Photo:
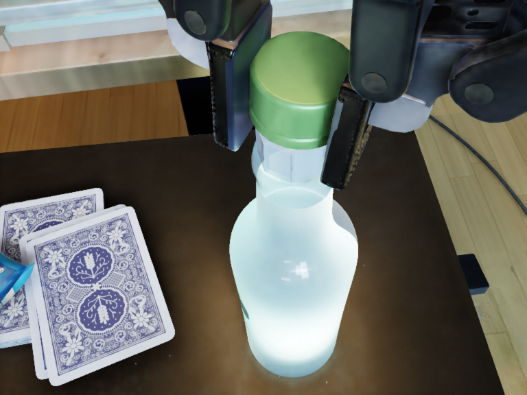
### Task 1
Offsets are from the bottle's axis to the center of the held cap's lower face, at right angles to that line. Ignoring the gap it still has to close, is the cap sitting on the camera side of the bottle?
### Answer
No

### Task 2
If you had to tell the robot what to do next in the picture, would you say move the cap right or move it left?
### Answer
I'd say move it left.

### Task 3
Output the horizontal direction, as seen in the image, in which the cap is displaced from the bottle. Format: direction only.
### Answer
right

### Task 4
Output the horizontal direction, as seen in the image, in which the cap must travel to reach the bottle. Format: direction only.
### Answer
left

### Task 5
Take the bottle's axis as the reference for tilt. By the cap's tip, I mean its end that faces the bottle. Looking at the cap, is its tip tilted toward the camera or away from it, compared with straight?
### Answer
away

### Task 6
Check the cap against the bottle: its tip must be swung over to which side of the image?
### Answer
Right
